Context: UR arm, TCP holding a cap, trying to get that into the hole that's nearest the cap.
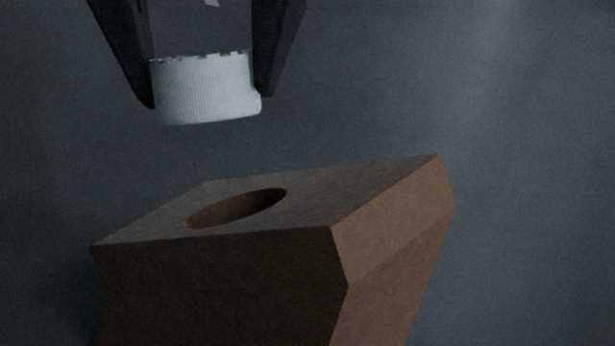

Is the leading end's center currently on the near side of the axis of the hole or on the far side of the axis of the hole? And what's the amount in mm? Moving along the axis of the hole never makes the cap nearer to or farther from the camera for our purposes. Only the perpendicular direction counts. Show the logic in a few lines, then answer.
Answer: Leading end at (209, 118), hole at (235, 207)
Gap along the axis ≈ 27.2 mm
Pushed straight in, it lands at (238, 208)
Its miss has a component of 1.3 px to the near side
Scale that way ≈ 0.77 px/mm
Offset = 1.3 / 0.77 = 1.7 mm
Answer: Near side, 1.7 mm

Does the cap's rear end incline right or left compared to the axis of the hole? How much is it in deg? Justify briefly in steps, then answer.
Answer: Leading end at (209, 118)
10 mm back along its center line: (205, 83)
If it were straight, that would be at (198, 85)
The difference has a component of 7.1 px right
At about 3.56 px/mm, that's 7.1 / 3.56 = 2.0 mm
Its rear end leans asin(2.0 / 10) = 12° that way, so its leading end points left
Answer: Right, 12°

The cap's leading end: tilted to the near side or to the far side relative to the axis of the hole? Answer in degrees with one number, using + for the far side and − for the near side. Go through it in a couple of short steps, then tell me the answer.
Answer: If it were straight, the cap would be seen about 81° from end-on
It's seen about 86° from end-on
Its rear end leans 86 - 81 = 5° to the far side, so its leading end points to the near side
Answer: -5
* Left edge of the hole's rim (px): (184, 224)
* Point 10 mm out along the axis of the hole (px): (224, 175)
